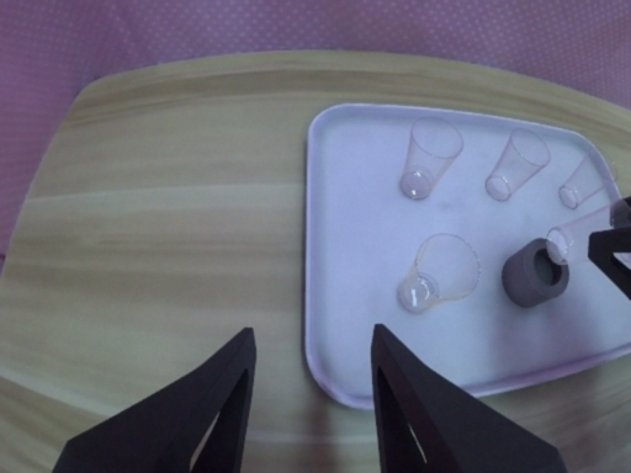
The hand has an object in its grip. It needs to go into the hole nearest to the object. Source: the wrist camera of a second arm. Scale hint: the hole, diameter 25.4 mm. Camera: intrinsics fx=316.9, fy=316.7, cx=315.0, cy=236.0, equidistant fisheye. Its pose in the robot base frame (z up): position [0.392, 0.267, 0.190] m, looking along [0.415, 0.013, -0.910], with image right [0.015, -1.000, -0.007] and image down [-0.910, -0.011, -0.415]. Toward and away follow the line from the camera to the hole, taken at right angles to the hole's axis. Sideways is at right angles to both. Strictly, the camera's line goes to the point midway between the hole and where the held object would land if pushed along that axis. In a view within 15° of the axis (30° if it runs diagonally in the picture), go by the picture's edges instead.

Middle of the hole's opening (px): (548, 266)
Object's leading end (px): (556, 246)
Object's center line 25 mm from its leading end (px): (586, 239)
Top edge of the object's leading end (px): (550, 228)
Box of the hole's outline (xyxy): [533, 248, 561, 285]
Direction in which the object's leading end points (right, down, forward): [-0.13, 0.17, 0.98]
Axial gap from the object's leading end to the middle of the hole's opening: 9.2 mm
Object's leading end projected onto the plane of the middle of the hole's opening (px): (548, 251)
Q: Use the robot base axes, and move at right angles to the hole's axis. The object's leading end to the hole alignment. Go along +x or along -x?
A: -x
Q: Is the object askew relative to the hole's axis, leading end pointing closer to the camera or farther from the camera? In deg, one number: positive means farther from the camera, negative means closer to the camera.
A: -3
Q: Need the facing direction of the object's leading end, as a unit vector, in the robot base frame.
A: [0.24, 0.14, -0.96]
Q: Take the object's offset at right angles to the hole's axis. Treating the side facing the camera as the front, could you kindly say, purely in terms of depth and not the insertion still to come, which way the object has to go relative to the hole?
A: Toward the front
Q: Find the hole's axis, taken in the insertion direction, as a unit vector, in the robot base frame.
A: [0.00, 0.00, -1.00]
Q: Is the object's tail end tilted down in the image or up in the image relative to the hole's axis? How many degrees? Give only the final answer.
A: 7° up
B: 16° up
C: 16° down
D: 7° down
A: C
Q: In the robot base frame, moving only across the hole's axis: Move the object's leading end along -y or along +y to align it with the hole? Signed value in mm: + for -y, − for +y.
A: -3.5
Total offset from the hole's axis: 10.9 mm
